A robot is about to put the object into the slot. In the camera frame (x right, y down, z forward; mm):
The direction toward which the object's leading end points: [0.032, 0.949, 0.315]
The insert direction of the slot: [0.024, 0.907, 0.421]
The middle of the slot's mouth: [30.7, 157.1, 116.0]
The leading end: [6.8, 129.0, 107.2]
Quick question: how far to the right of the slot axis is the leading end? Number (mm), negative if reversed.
-23.2

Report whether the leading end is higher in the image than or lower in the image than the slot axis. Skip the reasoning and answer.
Higher

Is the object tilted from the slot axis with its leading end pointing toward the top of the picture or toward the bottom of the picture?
Down
